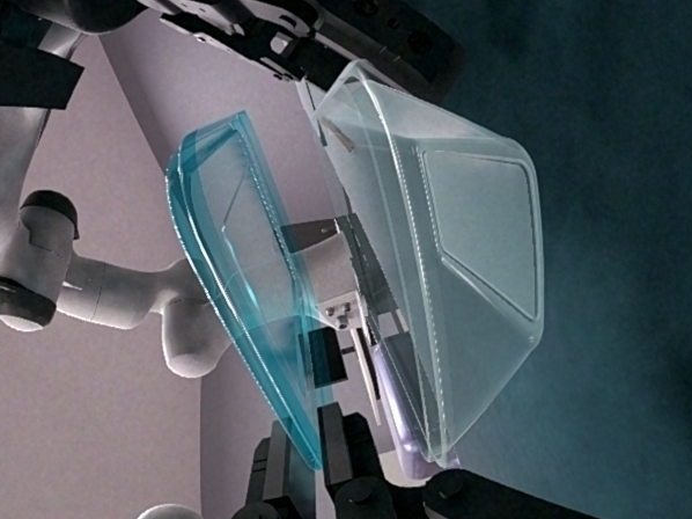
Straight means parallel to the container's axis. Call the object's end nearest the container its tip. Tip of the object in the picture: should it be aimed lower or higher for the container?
lower

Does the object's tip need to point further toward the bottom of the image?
Yes

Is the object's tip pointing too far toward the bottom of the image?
No

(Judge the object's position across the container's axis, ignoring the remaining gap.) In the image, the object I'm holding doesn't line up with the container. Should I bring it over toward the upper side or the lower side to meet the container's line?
lower

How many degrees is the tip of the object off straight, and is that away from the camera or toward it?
1.6°, toward the camera

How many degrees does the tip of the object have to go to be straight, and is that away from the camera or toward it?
1.6°, away from the camera

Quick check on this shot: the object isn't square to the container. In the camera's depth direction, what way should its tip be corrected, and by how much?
Away from the camera, 1.6°
